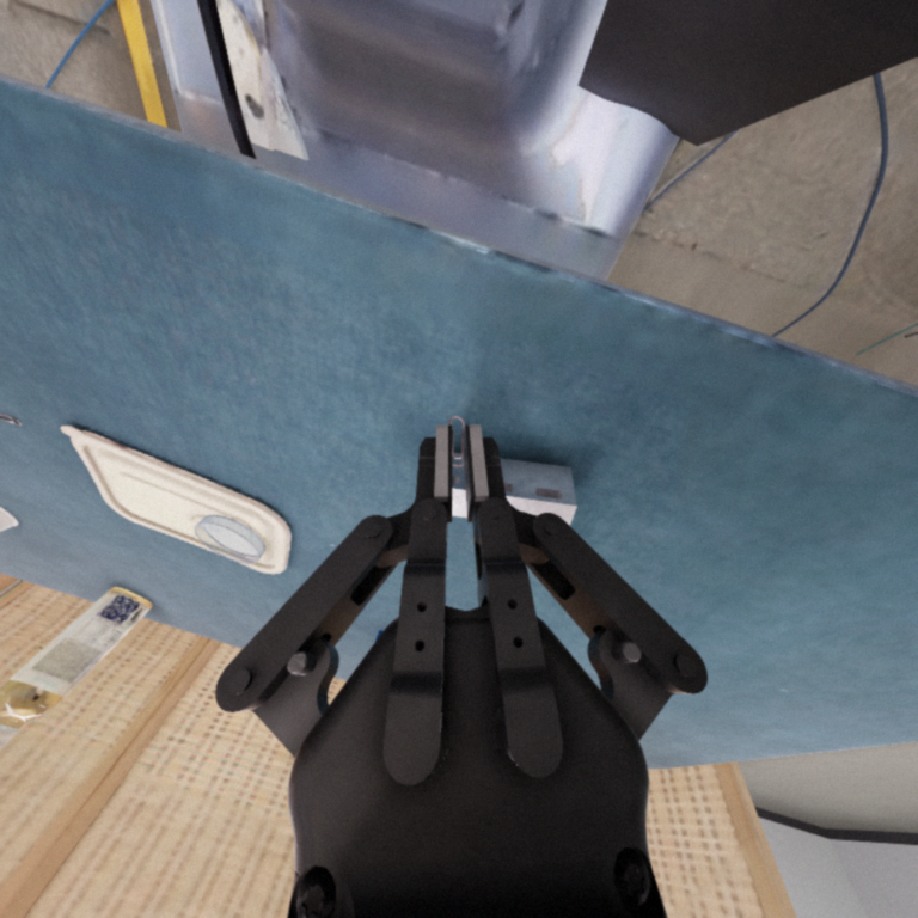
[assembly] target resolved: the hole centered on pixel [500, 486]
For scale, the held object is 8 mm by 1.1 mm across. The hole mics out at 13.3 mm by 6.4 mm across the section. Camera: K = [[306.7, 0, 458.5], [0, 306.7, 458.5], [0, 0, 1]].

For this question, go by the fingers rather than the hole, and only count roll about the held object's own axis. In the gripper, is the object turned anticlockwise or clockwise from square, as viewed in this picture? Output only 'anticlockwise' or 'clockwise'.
clockwise

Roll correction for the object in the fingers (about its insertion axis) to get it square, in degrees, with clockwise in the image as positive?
-13°

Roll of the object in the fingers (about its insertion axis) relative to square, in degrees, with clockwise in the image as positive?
13°

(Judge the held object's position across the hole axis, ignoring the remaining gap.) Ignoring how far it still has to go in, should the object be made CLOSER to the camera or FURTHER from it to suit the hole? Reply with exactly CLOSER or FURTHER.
FURTHER

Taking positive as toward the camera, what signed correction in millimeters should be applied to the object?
-3.5 mm

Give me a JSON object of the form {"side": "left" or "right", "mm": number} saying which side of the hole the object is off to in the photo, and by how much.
{"side": "left", "mm": 22.9}

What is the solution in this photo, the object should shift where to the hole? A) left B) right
B

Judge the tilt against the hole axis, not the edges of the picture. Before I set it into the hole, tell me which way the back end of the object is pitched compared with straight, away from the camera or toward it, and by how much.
Away from the camera by 3°
